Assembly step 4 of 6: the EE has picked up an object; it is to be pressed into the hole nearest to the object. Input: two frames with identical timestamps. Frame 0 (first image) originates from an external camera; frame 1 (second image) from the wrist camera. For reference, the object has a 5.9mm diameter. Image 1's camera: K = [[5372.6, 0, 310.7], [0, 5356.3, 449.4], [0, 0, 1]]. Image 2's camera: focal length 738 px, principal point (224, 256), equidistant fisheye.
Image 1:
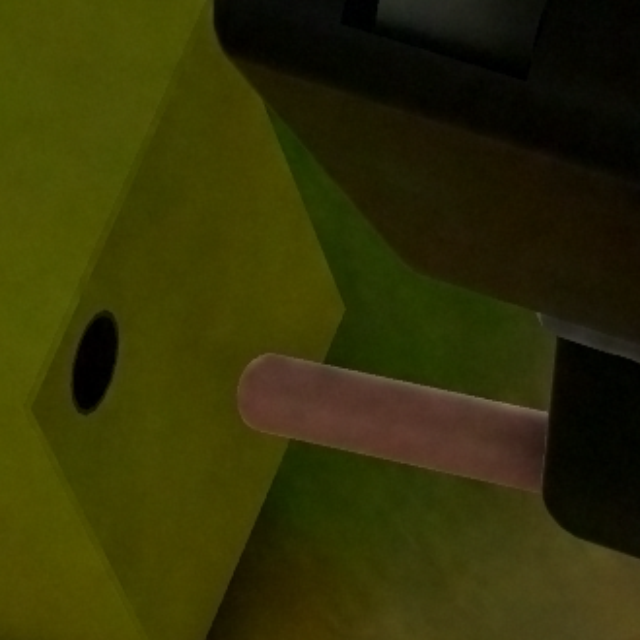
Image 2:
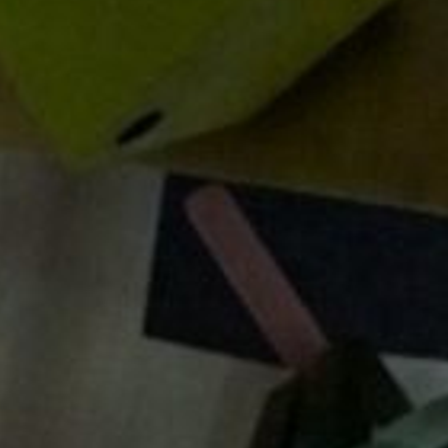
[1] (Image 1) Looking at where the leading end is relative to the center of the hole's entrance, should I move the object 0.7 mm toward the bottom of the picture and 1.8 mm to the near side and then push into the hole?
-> Yes. It's already straight, so go ahead.
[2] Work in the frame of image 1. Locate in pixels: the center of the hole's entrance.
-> (95, 362)
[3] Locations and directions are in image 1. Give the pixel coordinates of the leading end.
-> (245, 387)
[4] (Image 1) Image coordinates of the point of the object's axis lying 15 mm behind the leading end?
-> (427, 427)
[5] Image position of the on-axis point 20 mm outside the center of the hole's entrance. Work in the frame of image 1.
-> (336, 418)
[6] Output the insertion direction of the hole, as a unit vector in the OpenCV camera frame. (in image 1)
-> [-0.91, -0.21, 0.35]
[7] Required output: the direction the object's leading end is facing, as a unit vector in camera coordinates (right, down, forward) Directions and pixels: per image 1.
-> [-0.91, -0.20, 0.37]
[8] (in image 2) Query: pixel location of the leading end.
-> (199, 191)
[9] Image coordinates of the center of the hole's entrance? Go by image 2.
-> (139, 128)
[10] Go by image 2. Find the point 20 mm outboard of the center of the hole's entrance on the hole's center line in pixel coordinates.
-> (222, 252)
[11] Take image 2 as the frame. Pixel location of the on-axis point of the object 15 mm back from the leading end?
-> (262, 286)
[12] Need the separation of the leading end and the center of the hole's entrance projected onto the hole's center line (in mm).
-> 11.6
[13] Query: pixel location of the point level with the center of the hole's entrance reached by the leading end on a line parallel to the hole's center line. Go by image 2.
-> (151, 120)
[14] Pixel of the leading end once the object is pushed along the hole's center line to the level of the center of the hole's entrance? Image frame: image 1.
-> (106, 355)
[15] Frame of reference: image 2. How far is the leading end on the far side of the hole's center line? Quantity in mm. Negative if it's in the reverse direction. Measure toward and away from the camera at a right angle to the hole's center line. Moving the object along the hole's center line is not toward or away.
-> 0.2
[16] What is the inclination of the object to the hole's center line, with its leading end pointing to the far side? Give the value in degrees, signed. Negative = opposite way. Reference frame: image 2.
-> 1
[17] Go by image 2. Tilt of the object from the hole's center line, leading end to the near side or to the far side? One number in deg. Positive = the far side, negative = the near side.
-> 1
